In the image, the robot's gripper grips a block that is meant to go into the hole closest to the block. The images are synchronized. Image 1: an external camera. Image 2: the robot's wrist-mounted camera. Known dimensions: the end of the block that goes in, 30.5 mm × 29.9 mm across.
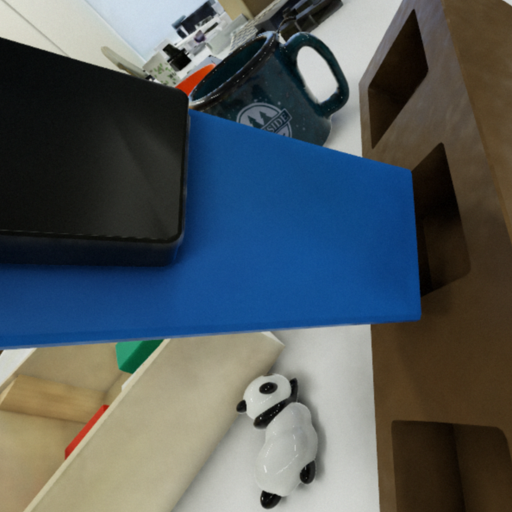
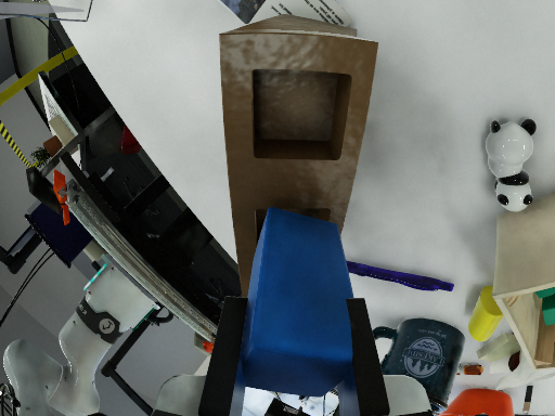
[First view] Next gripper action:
Swing the block's tail end 4° toward the top of the picture and 9° further from the camera, pivoting on its leading end. Roll it 14° anticlockwise, as seen from its tail end. Shift the block 6.2 mm toward the top of the picture and 4.2 mm further from the camera. Then slide it straight in.
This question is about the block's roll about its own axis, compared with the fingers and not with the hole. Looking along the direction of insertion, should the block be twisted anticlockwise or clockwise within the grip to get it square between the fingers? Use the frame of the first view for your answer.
anticlockwise
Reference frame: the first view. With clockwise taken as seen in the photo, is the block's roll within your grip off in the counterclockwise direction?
No
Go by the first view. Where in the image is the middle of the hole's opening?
[411, 231]
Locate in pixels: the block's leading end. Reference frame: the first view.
[373, 250]
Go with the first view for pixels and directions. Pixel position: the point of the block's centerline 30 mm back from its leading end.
[234, 238]
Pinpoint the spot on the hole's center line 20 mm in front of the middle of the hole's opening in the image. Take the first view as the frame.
[338, 216]
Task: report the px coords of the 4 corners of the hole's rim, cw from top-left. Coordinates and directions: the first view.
[443, 136], [472, 272], [383, 316], [375, 208]
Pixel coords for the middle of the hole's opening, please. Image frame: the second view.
[291, 236]
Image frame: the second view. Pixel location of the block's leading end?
[293, 243]
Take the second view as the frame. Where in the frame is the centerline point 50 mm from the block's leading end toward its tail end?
[294, 348]
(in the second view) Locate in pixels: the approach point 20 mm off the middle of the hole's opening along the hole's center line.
[295, 269]
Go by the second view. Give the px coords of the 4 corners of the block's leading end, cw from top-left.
[268, 205], [339, 223], [314, 273], [252, 260]
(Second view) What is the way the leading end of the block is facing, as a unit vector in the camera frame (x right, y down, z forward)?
[0.04, -0.52, 0.85]
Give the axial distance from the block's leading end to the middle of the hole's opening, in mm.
11.6 mm
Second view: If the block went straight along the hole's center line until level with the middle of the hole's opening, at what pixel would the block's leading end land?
[291, 224]
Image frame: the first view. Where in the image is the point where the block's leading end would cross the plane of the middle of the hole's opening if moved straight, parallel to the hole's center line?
[415, 258]
